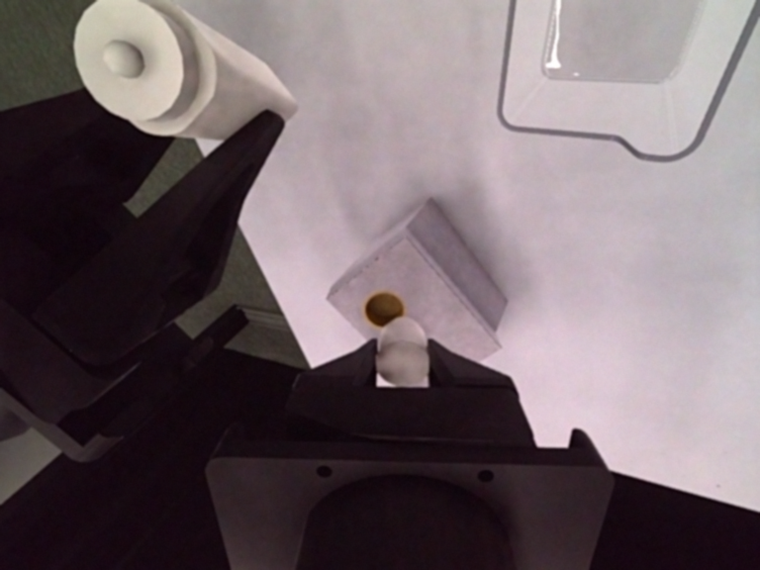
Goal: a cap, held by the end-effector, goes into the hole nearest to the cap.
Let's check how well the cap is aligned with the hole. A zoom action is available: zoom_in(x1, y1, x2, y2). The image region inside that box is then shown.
zoom_in(340, 240, 480, 380)
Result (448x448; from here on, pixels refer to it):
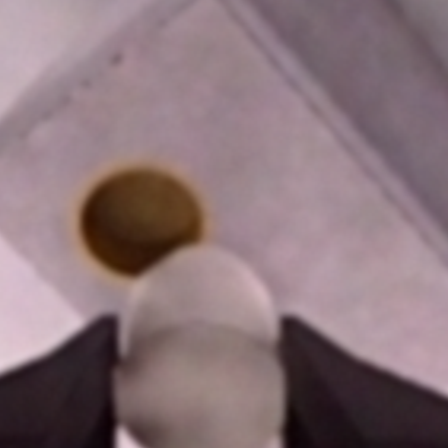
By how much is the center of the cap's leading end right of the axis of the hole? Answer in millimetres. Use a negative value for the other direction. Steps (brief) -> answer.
Leading end at [200, 308], hole at [141, 225]
Gap along the axis ≈ 37.7 mm
Pushed straight in, it lands at [199, 209]
Its miss has a component of 57.4 px right
Scale that way ≈ 5.03 px/mm
Offset = 57.4 / 5.03 = 11.4 mm
Final answer: 11.4
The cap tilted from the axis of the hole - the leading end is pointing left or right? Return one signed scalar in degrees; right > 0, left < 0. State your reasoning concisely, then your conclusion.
Leading end at [200, 308]
20 mm back along its center line: [200, 374]
If it were straight, that would be at [200, 376]
The difference has a component of 0.2 px left
At about 6.43 px/mm, that's 0.2 / 6.43 = 0.0 mm
Its tail end leans asin(0.0 / 20) = 0° that way
Final answer: 0
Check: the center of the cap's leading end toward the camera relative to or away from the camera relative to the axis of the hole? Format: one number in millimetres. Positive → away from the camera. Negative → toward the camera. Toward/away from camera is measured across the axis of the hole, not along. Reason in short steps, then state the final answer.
Leading end at [200, 308], hole at [141, 225]
Gap along the axis ≈ 37.7 mm
Pushed straight in, it lands at [199, 209]
Its miss has a component of 18.4 px toward the camera
Scale that way ≈ 4.48 px/mm
Offset = 18.4 / 4.48 = 4.1 mm
Final answer: -4.1
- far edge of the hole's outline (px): [139, 279]
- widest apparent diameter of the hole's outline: 124 px
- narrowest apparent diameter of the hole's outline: 110 px
